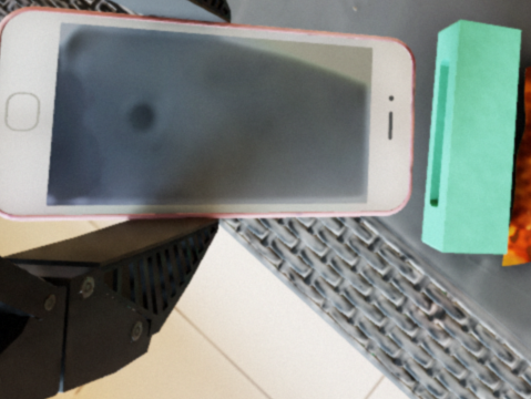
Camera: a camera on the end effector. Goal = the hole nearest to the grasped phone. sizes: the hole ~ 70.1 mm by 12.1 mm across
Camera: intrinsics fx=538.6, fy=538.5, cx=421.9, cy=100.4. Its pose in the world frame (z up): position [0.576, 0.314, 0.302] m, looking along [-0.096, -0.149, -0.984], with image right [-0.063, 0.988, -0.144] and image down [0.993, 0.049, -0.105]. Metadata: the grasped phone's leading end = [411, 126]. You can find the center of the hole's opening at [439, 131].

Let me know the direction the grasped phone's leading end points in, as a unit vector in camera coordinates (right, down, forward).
[0.95, 0.05, 0.30]

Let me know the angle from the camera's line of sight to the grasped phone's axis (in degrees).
73.5

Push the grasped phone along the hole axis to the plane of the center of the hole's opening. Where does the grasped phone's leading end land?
[466, 132]

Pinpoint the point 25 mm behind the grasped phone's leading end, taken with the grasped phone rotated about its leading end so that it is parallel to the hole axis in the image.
[349, 120]

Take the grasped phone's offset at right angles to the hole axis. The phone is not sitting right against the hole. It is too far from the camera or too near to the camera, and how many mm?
Too near to the camera, by 32 mm.

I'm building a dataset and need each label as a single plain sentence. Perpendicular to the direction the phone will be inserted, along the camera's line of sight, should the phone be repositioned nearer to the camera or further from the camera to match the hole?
It should be repositioned further from the camera.

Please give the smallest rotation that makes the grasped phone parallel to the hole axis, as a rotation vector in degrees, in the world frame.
[-1, -2, -3]

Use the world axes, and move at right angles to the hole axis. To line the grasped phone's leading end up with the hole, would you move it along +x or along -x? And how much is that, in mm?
1 mm -x

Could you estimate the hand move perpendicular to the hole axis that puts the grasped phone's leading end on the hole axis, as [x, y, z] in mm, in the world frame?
[-1.0, -14.5, -28.9]

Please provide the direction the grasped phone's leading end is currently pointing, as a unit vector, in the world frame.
[-0.04, 0.90, -0.44]

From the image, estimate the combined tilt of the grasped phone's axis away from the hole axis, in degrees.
3.6
